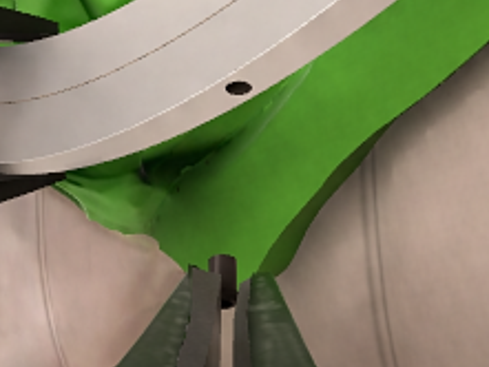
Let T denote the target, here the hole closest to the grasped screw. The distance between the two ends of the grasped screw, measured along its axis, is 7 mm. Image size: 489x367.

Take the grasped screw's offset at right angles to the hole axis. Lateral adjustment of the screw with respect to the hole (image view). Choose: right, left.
Right
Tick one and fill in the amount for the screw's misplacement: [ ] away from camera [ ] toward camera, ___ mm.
Toward camera, 4.5 mm
